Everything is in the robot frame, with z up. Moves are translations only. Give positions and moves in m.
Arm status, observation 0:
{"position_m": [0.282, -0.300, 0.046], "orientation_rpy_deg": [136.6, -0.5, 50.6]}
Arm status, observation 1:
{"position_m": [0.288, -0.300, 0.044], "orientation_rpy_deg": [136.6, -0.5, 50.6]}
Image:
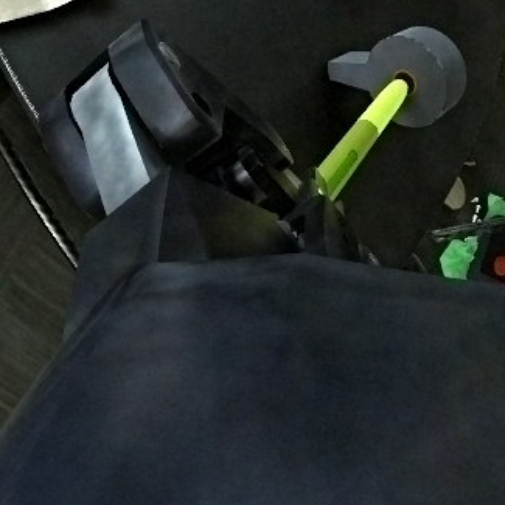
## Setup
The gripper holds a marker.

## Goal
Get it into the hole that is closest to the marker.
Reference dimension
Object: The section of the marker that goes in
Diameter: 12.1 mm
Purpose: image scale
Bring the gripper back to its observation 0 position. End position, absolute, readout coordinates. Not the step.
[0.282, -0.300, 0.046]
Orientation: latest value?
[136.6, -0.5, 50.6]
